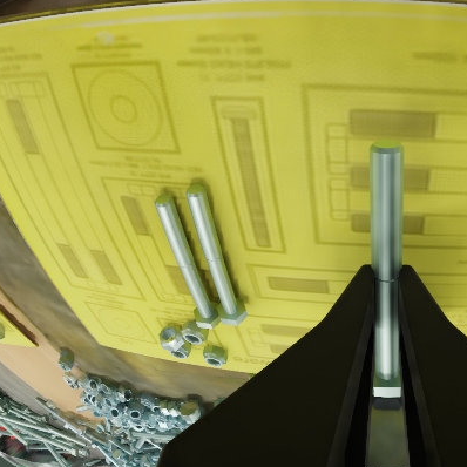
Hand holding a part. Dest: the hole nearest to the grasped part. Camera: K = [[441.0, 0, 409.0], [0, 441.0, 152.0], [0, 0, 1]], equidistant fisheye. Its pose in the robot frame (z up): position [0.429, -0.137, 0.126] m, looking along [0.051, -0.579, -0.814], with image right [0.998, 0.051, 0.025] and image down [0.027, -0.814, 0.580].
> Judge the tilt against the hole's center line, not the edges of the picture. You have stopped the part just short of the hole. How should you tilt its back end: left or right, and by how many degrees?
Right, 2°
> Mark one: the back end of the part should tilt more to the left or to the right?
right
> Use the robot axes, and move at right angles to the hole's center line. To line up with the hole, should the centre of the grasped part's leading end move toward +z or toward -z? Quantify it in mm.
-z, 5.4 mm
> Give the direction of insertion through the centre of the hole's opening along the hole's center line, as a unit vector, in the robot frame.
[0.00, -1.00, 0.00]
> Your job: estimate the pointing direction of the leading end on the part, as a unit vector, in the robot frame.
[0.02, -0.96, 0.28]
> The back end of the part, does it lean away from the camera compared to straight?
Yes
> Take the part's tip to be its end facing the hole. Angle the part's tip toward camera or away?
away
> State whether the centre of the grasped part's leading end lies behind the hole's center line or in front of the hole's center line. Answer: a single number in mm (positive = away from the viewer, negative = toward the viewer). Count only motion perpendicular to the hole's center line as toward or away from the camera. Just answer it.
-5.4
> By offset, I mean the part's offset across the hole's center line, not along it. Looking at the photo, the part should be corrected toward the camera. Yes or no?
No
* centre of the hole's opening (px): [387, 392]
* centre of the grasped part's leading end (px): [387, 382]
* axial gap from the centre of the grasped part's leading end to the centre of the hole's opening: 20.0 mm
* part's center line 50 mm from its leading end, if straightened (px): [390, 285]
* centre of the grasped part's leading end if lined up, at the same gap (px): [388, 367]
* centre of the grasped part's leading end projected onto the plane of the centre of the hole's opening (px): [387, 405]
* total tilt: 16 degrees
